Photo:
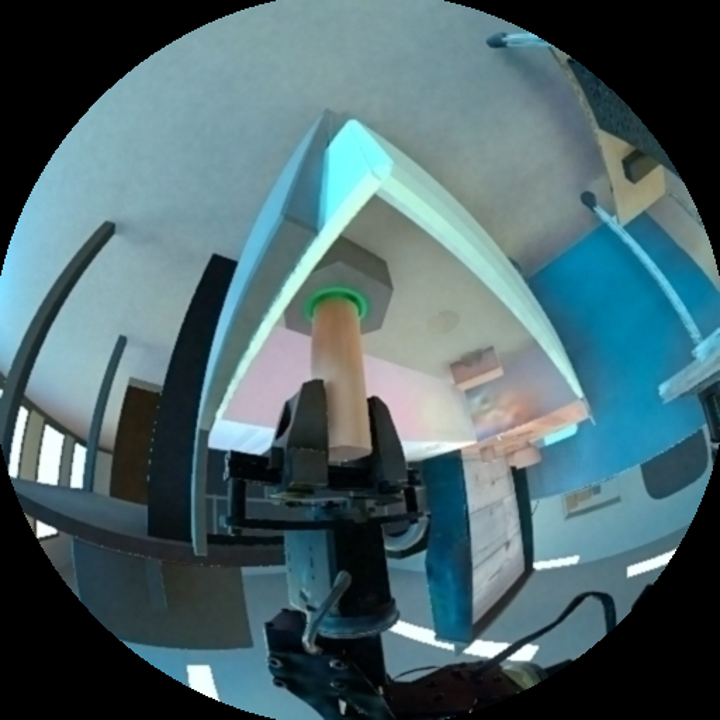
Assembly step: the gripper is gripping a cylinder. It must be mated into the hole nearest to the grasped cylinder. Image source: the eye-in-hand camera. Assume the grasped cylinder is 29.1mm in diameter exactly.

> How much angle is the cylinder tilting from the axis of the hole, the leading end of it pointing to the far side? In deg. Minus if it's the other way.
4
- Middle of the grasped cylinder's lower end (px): [335, 313]
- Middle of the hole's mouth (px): [335, 310]
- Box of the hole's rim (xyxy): [309, 291, 362, 326]
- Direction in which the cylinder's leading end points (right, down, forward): [-0.07, -0.82, 0.57]
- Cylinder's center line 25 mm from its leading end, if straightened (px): [337, 345]
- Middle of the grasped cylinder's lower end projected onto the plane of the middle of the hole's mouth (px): [335, 310]
